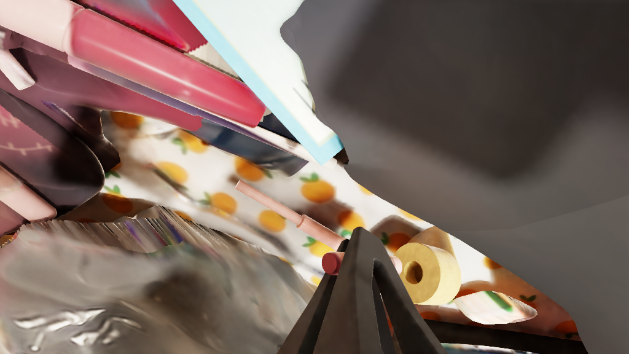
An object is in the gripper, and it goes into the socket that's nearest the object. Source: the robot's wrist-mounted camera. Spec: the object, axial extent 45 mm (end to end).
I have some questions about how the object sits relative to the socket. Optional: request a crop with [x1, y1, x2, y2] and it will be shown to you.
[370, 230, 470, 330]
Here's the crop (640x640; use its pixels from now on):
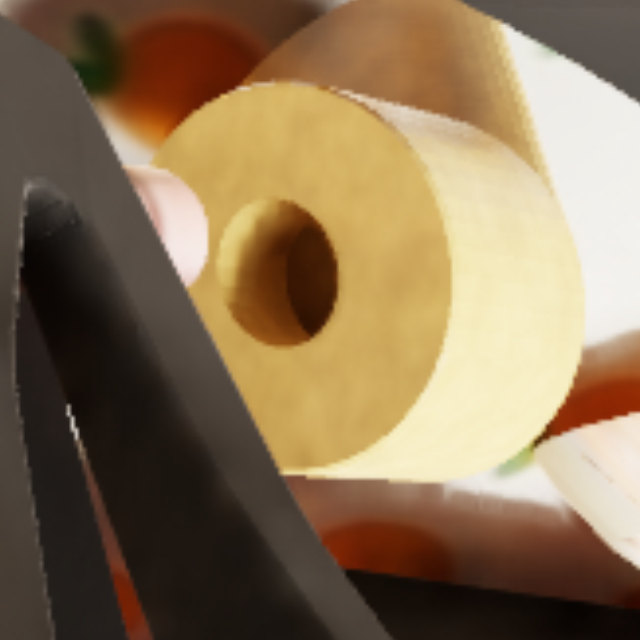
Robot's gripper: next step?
Swing the object's back end 4° up in the image and 3° away from the camera, pivoting on its leading end. Move the object 2 mm down in the image and 2 mm away from the camera. Then push it straight in.
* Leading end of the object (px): (157, 230)
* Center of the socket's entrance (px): (276, 272)
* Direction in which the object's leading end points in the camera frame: [0.70, 0.20, 0.69]
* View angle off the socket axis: 32°
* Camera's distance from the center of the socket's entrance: 18.9 cm
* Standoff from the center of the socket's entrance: 20 mm
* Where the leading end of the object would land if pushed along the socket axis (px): (306, 255)
